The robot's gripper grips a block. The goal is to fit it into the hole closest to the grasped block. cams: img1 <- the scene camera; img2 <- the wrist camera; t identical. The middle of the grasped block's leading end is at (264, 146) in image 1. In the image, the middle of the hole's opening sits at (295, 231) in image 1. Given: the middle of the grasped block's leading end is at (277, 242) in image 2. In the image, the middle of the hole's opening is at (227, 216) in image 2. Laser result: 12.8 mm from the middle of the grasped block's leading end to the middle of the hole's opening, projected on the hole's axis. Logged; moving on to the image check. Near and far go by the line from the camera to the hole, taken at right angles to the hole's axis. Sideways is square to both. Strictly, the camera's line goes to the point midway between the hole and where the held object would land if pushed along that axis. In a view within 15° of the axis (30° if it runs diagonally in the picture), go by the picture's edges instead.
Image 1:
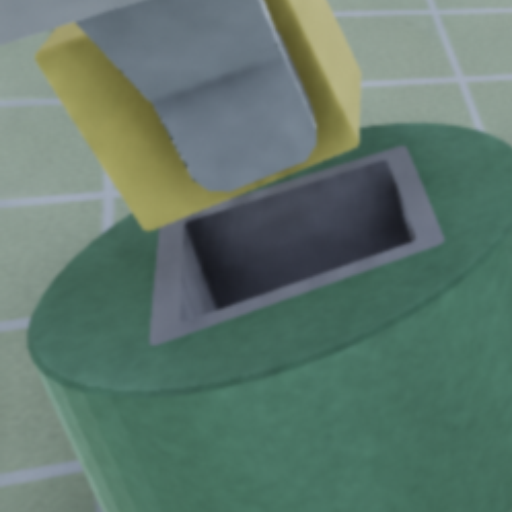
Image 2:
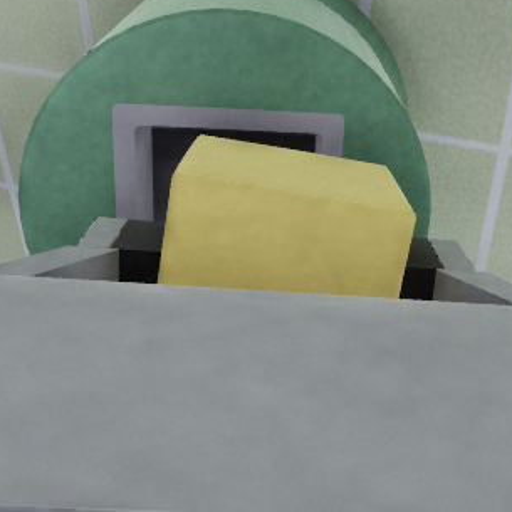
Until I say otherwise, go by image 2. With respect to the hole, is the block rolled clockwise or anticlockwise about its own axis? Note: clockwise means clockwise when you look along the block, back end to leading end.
clockwise
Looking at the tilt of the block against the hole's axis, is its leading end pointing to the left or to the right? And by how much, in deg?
0°
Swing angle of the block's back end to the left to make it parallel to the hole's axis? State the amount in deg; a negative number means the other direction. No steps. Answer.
0
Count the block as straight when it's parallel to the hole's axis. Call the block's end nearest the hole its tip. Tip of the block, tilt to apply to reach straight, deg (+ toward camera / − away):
9°
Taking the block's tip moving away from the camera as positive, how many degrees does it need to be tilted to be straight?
-9°
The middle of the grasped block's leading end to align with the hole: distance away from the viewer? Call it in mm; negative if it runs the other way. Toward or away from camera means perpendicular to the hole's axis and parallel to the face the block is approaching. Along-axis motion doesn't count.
1.5
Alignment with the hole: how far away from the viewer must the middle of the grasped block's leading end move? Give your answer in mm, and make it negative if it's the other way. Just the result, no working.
1.5
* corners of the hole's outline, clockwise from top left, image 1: (183, 222), (387, 158), (417, 240), (179, 323)
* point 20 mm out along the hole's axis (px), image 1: (260, 128)
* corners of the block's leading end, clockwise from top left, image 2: (197, 132), (387, 164), (351, 344), (169, 318)
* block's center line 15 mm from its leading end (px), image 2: (278, 269)
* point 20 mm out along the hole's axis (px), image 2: (219, 263)
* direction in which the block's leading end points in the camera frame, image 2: [-0.06, -0.22, 0.97]
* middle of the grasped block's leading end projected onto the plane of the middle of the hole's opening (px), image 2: (277, 214)
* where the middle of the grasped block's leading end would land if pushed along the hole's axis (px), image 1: (285, 209)
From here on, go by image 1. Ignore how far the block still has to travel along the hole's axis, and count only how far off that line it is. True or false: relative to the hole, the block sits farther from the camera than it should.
True
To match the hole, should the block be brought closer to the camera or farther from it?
Closer
